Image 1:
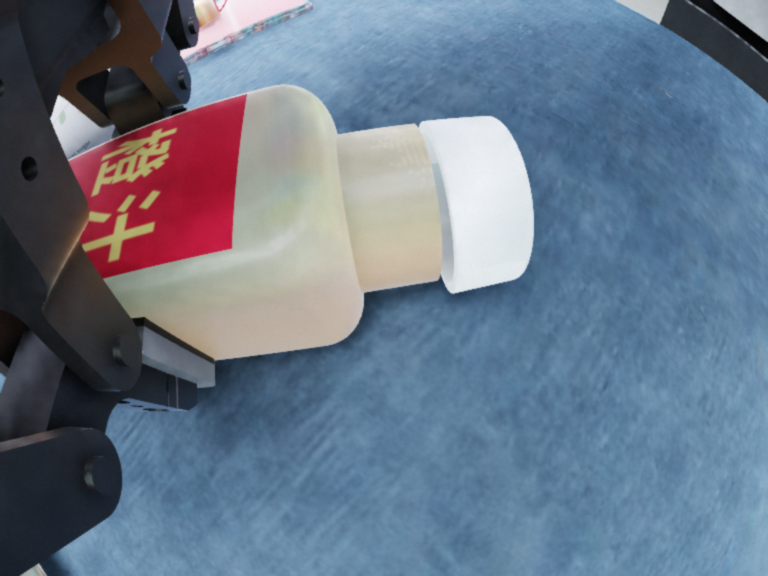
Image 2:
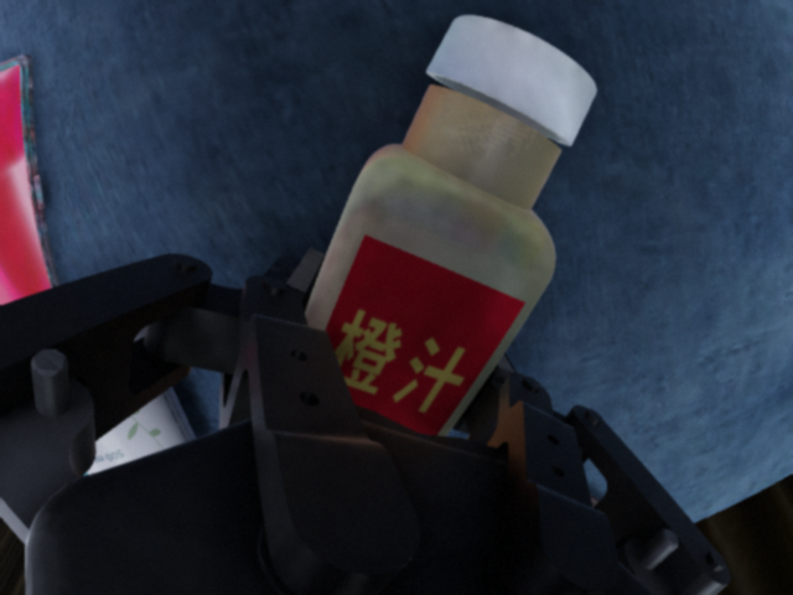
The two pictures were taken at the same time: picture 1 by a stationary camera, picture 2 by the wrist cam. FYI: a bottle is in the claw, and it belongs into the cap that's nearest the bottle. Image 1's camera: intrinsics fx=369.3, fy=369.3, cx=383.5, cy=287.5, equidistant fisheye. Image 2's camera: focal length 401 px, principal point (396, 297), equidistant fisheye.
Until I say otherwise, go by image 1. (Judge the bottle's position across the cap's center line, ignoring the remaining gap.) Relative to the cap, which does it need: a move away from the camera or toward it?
away
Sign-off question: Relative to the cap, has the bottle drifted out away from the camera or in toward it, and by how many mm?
In toward the camera, 2.0 mm
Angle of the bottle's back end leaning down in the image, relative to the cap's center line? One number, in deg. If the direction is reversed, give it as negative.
-2
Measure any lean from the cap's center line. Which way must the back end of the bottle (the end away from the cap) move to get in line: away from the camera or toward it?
Away from the camera
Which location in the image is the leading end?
(423, 202)
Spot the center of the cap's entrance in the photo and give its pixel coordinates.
(435, 207)
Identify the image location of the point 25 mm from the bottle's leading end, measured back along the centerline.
(311, 220)
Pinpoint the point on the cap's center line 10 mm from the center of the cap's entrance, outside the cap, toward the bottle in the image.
(391, 215)
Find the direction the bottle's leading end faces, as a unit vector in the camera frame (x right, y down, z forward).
[0.99, -0.16, 0.01]
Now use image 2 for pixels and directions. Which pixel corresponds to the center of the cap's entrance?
(499, 107)
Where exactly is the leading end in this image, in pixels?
(495, 117)
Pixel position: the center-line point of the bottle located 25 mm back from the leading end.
(451, 207)
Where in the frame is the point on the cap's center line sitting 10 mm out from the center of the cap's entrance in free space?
(481, 142)
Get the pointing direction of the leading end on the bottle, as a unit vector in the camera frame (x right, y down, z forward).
[0.40, -0.82, -0.41]
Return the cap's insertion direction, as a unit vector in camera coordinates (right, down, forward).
[0.40, -0.80, -0.45]
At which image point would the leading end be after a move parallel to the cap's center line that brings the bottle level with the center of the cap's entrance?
(500, 107)
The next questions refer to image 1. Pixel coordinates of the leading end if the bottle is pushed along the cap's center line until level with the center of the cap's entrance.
(435, 200)
